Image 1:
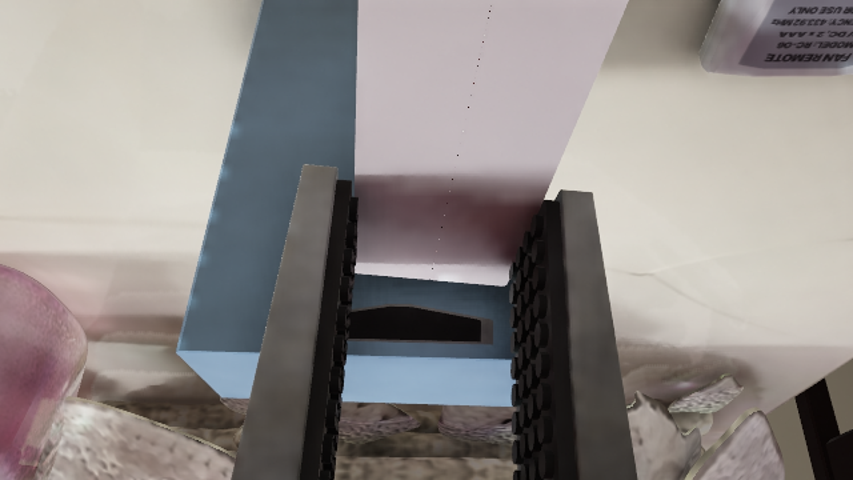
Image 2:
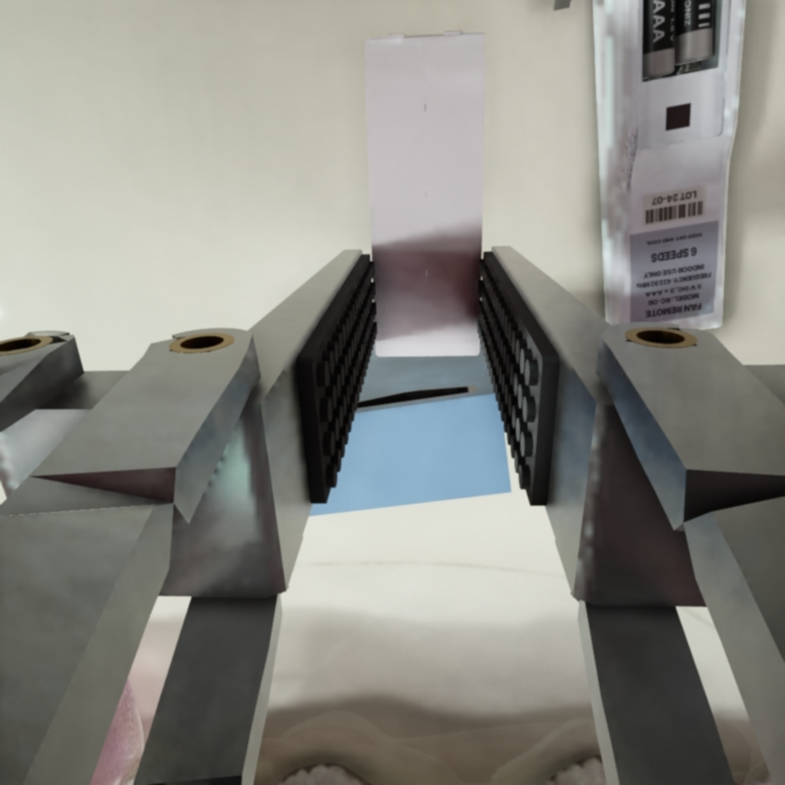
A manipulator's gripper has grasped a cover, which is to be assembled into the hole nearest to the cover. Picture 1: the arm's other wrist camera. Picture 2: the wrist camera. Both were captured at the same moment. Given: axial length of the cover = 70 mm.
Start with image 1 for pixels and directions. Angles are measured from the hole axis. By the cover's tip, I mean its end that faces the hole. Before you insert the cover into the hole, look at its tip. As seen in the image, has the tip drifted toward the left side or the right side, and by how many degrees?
The left side, 9 degrees
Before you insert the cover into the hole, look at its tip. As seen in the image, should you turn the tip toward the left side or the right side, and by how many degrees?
The right side, 9 degrees
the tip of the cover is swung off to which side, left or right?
left
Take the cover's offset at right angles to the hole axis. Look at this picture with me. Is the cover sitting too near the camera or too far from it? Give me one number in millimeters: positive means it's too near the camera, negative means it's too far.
-4.3 mm
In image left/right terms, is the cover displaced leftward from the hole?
No
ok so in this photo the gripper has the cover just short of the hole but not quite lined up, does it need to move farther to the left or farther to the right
farther to the left
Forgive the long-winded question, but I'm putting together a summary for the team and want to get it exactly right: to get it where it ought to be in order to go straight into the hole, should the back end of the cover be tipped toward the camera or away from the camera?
Toward
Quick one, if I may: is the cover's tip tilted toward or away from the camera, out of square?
Toward
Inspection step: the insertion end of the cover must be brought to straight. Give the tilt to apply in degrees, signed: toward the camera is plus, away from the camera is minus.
-3°
